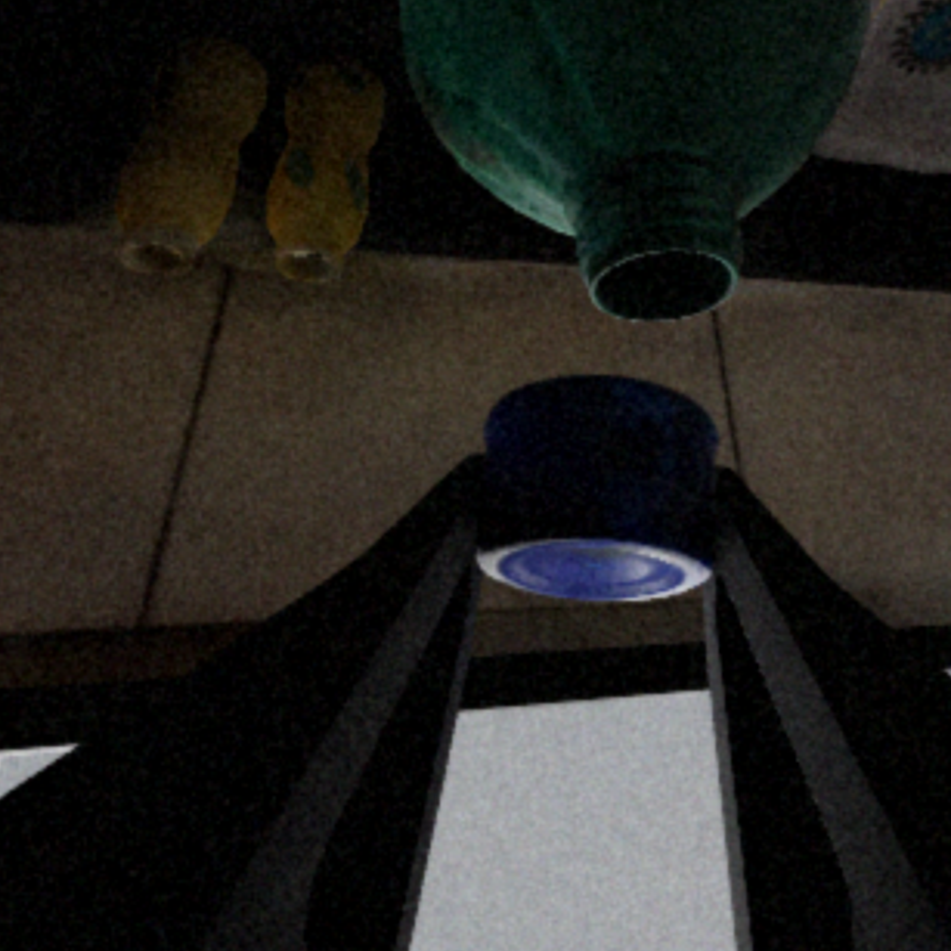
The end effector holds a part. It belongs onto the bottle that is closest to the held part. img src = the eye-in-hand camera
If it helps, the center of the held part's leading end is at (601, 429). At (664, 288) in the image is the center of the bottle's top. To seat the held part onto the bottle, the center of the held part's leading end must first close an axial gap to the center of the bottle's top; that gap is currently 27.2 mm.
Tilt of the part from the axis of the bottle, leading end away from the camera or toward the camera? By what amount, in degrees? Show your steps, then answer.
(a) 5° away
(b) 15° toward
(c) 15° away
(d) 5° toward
If it were straight, the part would be seen about 71° from end-on
It's seen about 66° from end-on
Its back end leans 71 - 66 = 5° toward the camera, so its leading end points away from the camera
Final answer: a

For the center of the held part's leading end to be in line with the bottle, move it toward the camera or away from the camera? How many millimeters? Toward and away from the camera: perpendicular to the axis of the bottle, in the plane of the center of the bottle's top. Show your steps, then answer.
Leading end at (601, 429), bottle at (664, 288)
Gap along the axis ≈ 27.2 mm
Pushed straight on, it lands at (592, 273)
Its miss has a component of 21.8 px toward the camera
Scale that way ≈ 2.84 px/mm
Offset = 21.8 / 2.84 = 7.7 mm
Final answer: away, 7.7 mm

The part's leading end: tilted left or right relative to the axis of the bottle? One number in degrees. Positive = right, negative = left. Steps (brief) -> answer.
Leading end at (601, 429)
20 mm back along its center line: (594, 570)
If it were straight, that would be at (610, 573)
The difference has a component of 15.1 px left
At about 7.45 px/mm, that's 15.1 / 7.45 = 2.0 mm
Its back end leans asin(2.0 / 20) = 6° that way, so its leading end points right
Final answer: +6
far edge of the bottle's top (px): (664, 322)
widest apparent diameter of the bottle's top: 152 px
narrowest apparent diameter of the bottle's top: 74 px
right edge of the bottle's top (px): (740, 281)
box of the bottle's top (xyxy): [588, 247, 740, 322]
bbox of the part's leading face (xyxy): [486, 372, 718, 473]
